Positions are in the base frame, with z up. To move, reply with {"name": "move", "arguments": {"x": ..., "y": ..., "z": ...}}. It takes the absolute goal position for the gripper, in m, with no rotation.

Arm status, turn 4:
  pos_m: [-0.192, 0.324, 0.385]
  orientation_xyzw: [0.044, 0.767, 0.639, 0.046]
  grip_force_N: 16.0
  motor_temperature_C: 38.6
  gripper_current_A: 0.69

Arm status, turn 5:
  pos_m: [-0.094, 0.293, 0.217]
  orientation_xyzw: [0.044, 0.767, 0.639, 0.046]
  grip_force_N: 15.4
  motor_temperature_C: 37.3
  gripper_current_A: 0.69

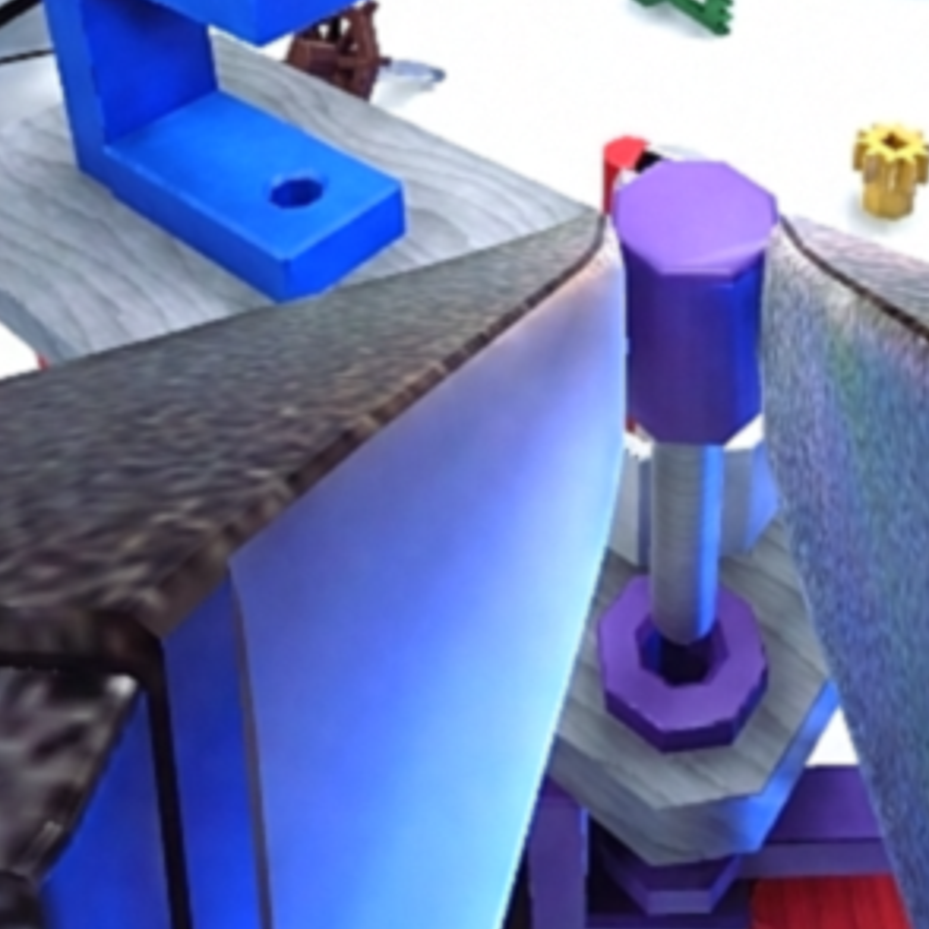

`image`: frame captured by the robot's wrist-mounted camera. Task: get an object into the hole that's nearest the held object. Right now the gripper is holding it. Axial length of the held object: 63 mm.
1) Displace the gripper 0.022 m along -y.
{"name": "move", "arguments": {"x": -0.094, "y": 0.271, "z": 0.217}}

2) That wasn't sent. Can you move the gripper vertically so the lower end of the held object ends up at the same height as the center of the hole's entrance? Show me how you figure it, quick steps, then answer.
Now at [-0.094, 0.293, 0.217]
Move by [0.000, 0.000, -0.002]
x: -0.094 + 0.000 = -0.094
y: 0.293 + 0.000 = 0.293
z: 0.217 - 0.002 = 0.215
Final answer: {"name": "move", "arguments": {"x": -0.094, "y": 0.293, "z": 0.215}}
